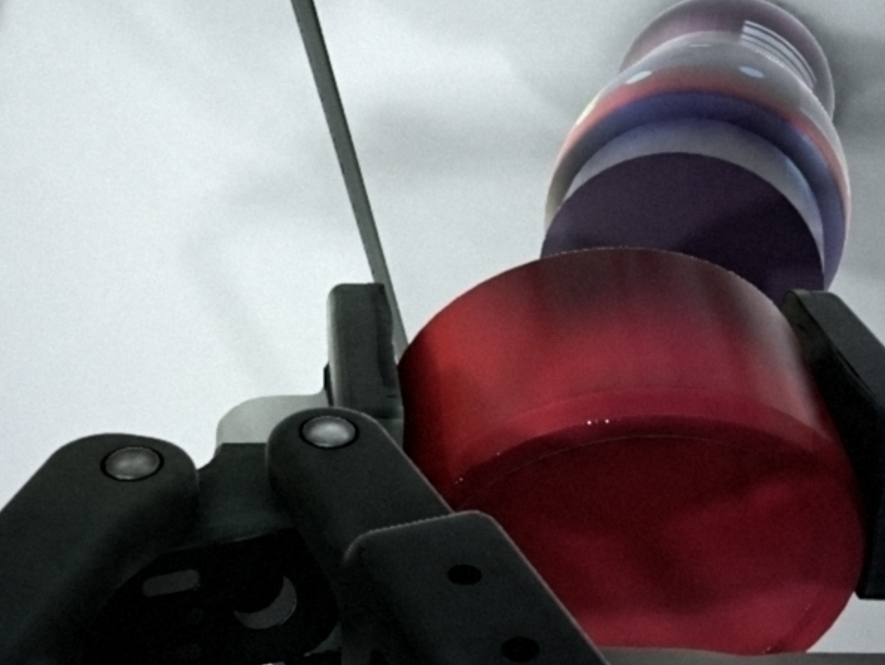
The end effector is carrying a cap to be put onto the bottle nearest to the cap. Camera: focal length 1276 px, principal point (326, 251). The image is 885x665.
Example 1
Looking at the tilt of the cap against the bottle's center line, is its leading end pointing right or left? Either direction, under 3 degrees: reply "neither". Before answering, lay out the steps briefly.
Leading end at (590, 412)
20 mm back along its center line: (614, 534)
If it were straight, that would be at (562, 497)
The difference has a component of 59.5 px right
At about 9.25 px/mm, that's 59.5 / 9.25 = 6.4 mm
Its rear end leans asin(6.4 / 20) = 19° that way, so its leading end points left
=> left
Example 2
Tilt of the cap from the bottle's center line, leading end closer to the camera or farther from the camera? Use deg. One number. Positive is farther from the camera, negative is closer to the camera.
-10
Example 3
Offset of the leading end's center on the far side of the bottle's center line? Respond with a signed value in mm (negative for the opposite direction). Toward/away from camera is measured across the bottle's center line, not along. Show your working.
Leading end at (590, 412), bottle at (675, 283)
Gap along the axis ≈ 41.5 mm
Pushed straight on, it lands at (631, 283)
Its miss has a component of 11.4 px farther from the camera
Scale that way ≈ 6.03 px/mm
Offset = 11.4 / 6.03 = 1.9 mm
=> 1.9
